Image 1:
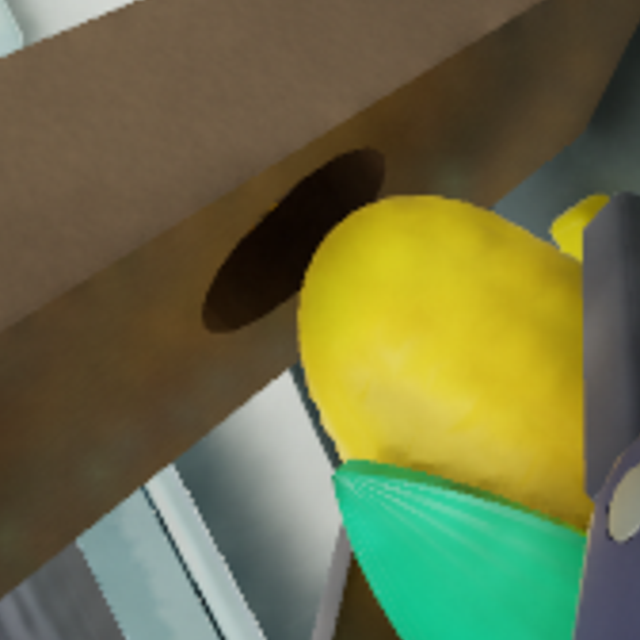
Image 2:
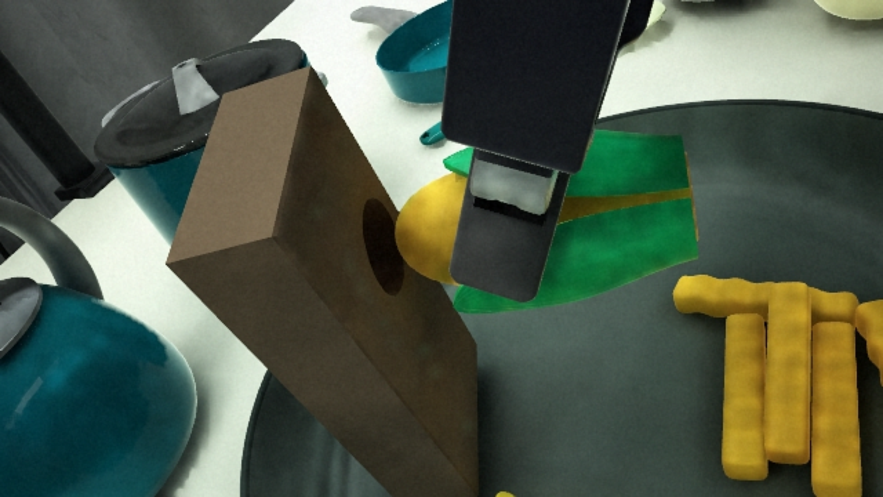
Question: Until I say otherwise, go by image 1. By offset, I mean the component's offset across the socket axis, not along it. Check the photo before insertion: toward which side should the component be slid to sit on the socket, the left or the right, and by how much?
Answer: The left, 3.4 mm

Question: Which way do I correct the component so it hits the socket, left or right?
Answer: left

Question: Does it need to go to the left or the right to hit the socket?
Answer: left

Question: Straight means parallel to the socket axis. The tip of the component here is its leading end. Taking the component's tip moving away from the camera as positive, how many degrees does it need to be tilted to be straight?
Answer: 4°

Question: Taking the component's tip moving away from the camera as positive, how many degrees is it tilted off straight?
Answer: -4°

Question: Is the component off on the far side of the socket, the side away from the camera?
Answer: No

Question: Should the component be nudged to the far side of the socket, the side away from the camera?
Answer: Yes

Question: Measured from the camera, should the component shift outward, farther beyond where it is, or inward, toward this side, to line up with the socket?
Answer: Outward
